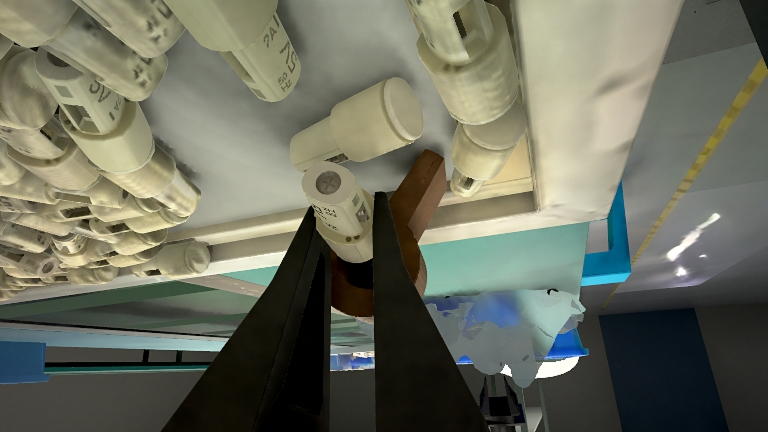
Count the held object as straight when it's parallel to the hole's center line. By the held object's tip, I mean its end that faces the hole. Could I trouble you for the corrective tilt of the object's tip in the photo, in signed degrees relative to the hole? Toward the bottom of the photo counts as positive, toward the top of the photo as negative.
-2°

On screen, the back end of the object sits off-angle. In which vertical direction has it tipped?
Up

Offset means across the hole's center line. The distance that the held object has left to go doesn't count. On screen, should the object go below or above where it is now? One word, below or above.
below

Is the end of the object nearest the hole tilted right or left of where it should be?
left

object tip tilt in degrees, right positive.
-4

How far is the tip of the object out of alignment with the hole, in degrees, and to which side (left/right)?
4 degrees, left
